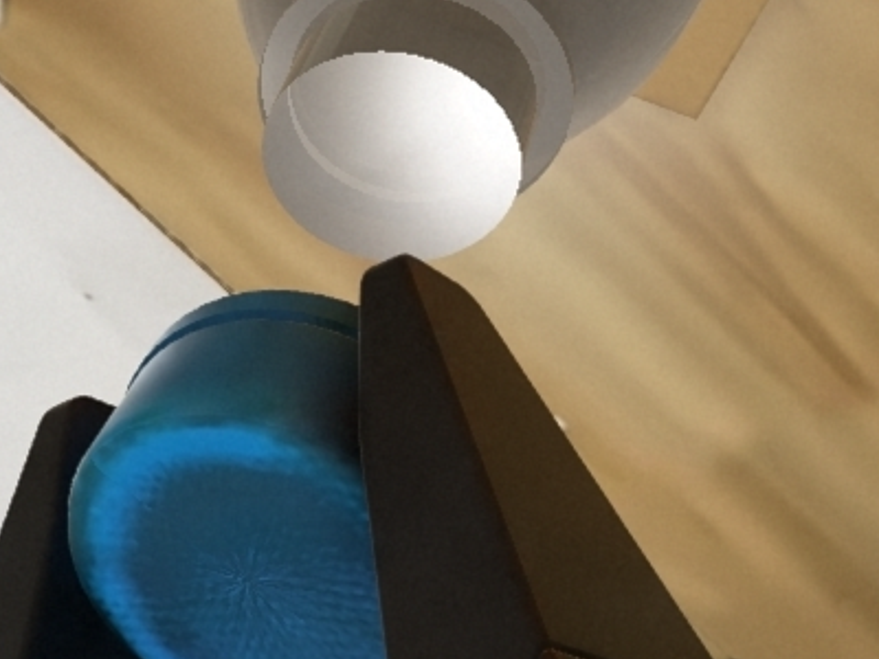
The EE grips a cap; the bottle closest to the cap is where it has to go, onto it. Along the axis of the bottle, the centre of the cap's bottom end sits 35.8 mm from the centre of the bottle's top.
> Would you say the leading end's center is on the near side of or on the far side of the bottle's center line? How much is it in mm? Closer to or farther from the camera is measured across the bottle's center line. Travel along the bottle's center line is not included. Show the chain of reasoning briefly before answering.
Leading end at x=309, y=453, bottle at x=388, y=163
Gap along the axis ≈ 35.8 mm
Pushed straight on, it lands at x=376, y=196
Its miss has a component of 34.6 px to the far side
Scale that way ≈ 7.81 px/mm
Offset = 34.6 / 7.81 = 4.4 mm
Answer: far side, 4.4 mm
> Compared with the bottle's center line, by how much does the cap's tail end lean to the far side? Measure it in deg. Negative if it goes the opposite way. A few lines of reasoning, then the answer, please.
Leading end at x=309, y=453
10 mm back along its center line: x=273, y=528
If it were straight, that would be at x=285, y=546
The difference has a component of 12.3 px to the near side
At about 7.77 px/mm, that's 12.3 / 7.77 = 1.6 mm
Its tail end leans asin(1.6 / 10) = 9° that way, so its leading end points to the far side
Answer: -9
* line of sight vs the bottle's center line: 37 degrees
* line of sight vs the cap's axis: 41 degrees
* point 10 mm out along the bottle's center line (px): x=372, y=225
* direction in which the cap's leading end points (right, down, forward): [0.33, -0.49, 0.81]
